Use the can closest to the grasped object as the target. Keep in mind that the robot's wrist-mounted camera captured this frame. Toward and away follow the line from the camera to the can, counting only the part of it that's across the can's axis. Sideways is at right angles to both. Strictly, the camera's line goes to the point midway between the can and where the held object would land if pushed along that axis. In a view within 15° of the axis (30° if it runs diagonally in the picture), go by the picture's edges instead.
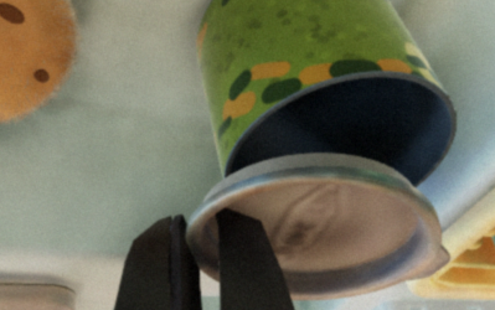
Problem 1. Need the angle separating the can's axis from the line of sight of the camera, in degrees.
54.3

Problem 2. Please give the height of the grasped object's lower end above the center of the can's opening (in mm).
10.4

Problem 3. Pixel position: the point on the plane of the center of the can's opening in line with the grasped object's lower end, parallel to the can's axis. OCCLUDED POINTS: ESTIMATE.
(299, 190)

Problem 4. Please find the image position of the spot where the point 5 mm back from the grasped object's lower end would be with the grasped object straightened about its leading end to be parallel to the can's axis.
(314, 235)

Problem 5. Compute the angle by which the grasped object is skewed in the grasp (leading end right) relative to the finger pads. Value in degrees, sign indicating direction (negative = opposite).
5.1

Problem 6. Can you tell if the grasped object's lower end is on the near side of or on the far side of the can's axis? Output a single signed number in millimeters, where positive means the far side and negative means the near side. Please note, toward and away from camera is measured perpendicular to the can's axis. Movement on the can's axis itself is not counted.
5.6

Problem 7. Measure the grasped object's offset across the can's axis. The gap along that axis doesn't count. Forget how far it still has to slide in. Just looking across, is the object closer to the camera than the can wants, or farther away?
farther away

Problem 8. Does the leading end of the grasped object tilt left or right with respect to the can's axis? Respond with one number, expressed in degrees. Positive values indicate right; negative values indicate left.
11.2
